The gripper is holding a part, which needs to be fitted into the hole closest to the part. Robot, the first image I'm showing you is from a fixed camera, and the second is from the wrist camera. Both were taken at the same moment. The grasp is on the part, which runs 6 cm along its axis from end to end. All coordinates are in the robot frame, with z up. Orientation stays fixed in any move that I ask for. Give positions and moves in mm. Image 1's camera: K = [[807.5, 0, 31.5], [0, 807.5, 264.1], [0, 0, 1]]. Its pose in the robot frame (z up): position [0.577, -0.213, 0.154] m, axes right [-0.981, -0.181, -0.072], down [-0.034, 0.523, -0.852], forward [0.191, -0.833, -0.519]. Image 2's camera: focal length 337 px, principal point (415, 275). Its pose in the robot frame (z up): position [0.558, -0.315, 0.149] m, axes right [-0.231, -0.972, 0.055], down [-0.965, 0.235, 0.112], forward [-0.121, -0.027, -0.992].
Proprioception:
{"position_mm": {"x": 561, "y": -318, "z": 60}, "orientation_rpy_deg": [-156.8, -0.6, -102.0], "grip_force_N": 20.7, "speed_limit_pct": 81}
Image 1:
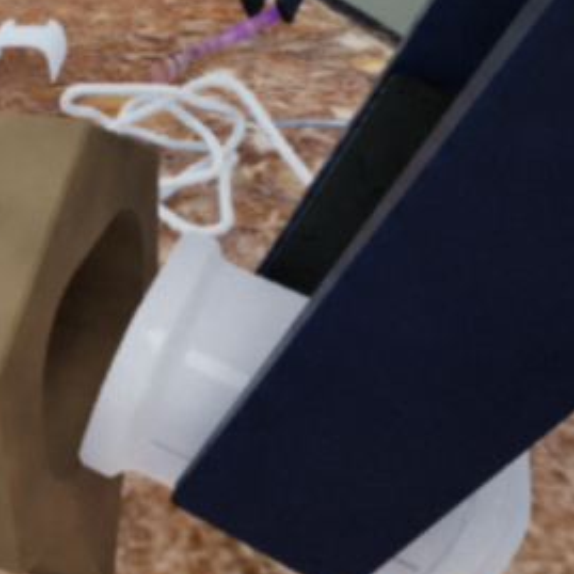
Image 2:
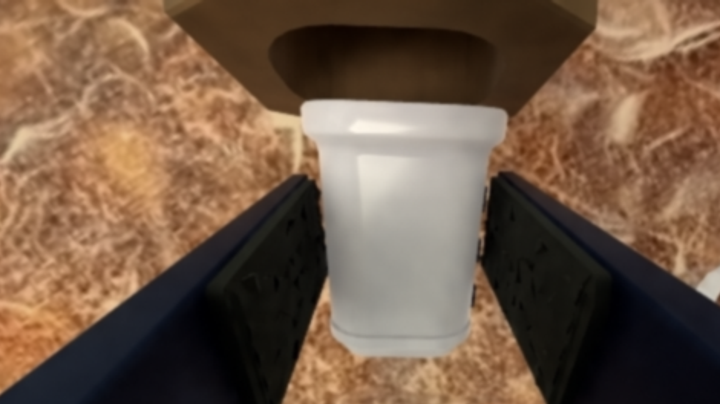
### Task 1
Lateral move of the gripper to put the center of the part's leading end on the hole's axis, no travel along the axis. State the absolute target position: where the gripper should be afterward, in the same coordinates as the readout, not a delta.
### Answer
{"x": 562, "y": -315, "z": 62}

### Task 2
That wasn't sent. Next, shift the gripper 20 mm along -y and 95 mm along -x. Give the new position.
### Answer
{"x": 466, "y": -338, "z": 60}
